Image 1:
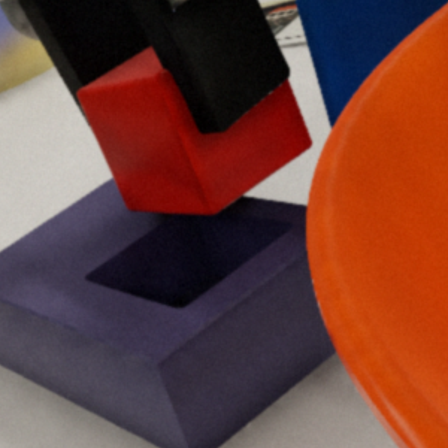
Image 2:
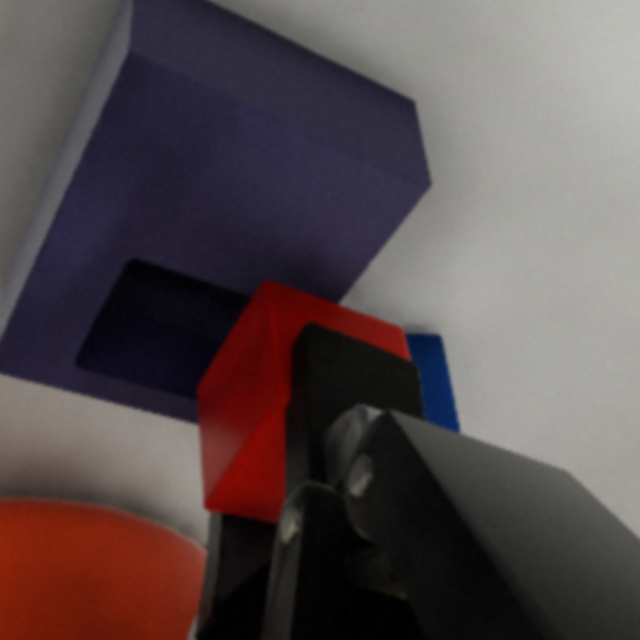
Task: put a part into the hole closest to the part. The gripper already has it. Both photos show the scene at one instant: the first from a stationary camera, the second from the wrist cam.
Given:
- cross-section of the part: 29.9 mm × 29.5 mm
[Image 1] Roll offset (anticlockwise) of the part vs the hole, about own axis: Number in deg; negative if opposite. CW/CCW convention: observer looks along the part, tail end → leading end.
-1
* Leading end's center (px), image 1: (217, 181)
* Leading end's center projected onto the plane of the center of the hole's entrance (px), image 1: (222, 198)
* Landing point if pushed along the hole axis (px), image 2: (297, 339)
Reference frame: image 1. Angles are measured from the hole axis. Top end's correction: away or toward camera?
toward
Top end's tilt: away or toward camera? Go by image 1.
away
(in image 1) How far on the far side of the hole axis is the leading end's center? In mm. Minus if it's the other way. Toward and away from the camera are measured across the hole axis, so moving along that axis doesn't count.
18.9
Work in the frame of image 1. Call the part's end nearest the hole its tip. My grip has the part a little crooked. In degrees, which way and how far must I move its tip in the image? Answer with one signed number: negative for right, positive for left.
4°
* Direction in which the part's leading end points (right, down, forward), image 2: [-0.17, -0.74, 0.66]
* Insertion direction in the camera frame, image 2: [-0.11, -0.80, 0.59]
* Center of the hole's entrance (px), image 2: (180, 339)
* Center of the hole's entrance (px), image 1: (184, 252)
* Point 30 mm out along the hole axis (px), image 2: (177, 472)
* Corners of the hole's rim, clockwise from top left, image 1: (81, 278), (187, 204), (297, 224), (180, 310)
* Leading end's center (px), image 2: (298, 357)
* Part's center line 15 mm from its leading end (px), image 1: (191, 117)
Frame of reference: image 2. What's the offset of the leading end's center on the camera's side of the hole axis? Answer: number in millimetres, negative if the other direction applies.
-0.5
